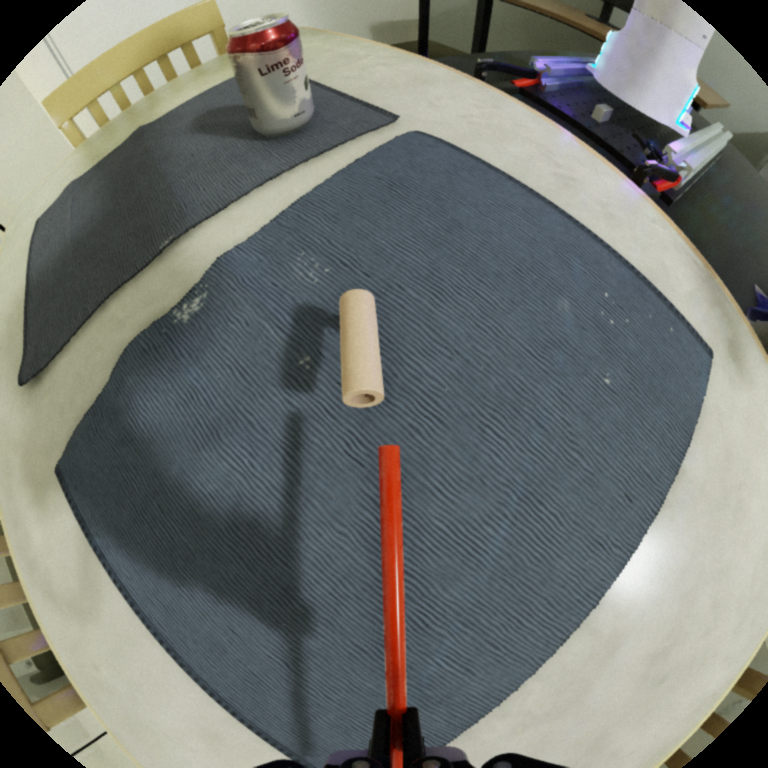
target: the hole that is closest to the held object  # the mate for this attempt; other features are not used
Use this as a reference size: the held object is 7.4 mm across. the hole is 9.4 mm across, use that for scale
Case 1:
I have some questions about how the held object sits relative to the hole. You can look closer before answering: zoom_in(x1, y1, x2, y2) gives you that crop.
zoom_in(290, 360, 470, 540)
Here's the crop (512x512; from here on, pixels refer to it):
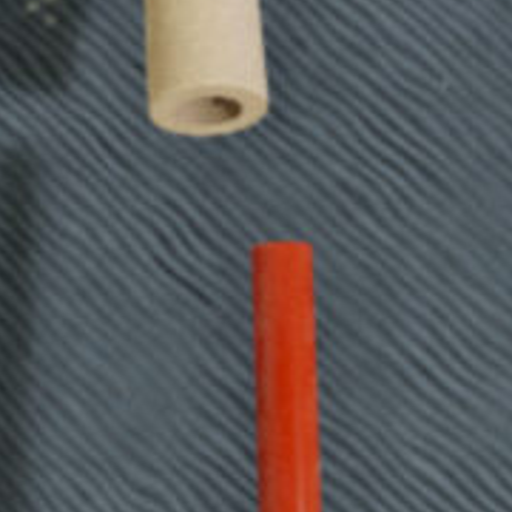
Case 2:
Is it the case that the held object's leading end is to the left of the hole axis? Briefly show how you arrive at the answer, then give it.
Leading end at (281, 245), hole at (208, 111)
Gap along the axis ≈ 21.8 mm
Pushed straight in, it lands at (265, 85)
Its miss has a component of 58.6 px to the right
Scale that way ≈ 7.51 px/mm
Offset = 58.6 / 7.51 = 7.8 mm
Final answer: no
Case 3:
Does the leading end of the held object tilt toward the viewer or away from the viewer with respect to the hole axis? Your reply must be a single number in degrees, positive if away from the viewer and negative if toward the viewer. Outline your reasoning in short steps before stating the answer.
If it were straight, the held object would be seen about 74° from end-on
It's seen about 82° from end-on
Its tail end leans 82 - 74 = 8° away from the viewer, so its leading end points toward the viewer
Final answer: -8
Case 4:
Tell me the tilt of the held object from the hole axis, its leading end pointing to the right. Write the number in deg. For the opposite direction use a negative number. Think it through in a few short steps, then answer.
Leading end at (281, 245)
20 mm back along its center line: (286, 410)
If it were straight, that would be at (297, 408)
The difference has a component of 10.7 px to the left
At about 8.57 px/mm, that's 10.7 / 8.57 = 1.2 mm
Its tail end leans asin(1.2 / 20) = 3° that way, so its leading end points to the right
Final answer: 3
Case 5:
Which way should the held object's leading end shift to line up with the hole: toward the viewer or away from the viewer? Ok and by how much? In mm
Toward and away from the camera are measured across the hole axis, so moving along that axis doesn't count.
6.7 mm away
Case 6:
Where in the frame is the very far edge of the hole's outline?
(210, 125)
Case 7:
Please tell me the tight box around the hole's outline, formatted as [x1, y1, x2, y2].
[174, 96, 242, 125]
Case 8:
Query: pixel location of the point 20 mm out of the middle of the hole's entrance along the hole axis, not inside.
(219, 252)
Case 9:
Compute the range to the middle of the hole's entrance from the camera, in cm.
13.0 cm
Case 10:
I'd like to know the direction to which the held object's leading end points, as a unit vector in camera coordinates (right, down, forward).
[-0.03, -0.95, 0.31]
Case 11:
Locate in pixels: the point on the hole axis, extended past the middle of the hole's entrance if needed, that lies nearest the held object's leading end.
(220, 265)
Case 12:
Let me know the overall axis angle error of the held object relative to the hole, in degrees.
10
